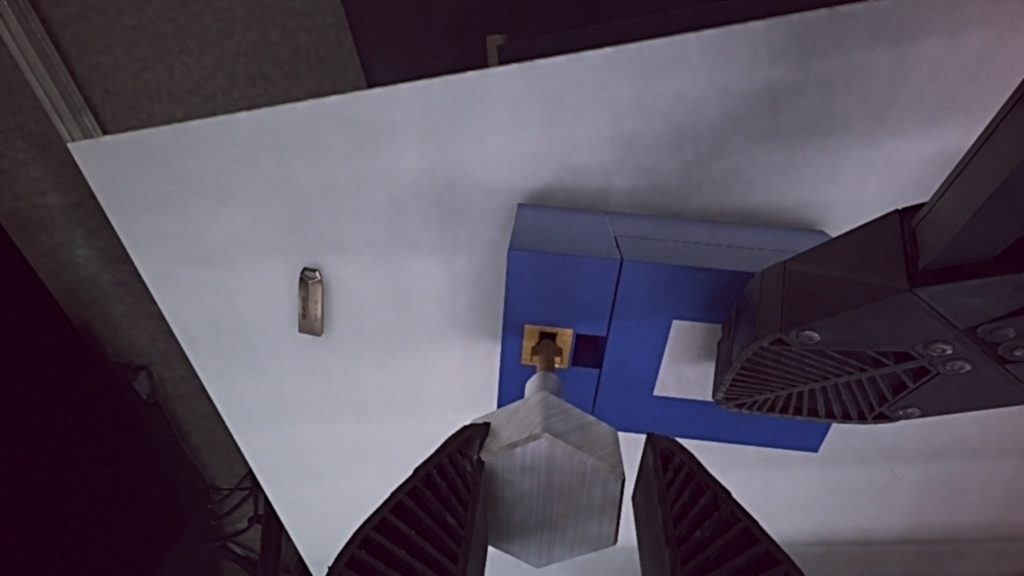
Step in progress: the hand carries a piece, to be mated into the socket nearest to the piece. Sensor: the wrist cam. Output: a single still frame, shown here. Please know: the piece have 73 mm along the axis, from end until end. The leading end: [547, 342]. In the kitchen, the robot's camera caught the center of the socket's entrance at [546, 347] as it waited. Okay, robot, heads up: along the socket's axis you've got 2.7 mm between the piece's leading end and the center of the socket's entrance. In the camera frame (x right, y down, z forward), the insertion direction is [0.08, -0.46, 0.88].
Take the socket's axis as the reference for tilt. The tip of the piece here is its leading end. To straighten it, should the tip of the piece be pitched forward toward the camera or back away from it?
The tip should be pitched forward toward the camera.
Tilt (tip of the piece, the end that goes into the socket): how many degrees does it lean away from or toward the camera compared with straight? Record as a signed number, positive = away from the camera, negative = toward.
4°
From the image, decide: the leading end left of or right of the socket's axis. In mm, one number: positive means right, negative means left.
0
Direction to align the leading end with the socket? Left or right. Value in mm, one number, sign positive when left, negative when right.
0
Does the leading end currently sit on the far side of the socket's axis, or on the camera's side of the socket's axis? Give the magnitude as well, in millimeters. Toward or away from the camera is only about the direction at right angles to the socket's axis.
camera's side, 4 mm
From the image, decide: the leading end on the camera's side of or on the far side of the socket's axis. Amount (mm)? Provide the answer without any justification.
camera's side, 4 mm
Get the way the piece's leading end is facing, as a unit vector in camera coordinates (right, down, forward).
[0.09, -0.40, 0.91]
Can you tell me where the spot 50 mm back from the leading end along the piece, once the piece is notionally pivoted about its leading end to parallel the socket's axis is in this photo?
[545, 447]
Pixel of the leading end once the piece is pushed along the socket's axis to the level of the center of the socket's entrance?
[547, 338]
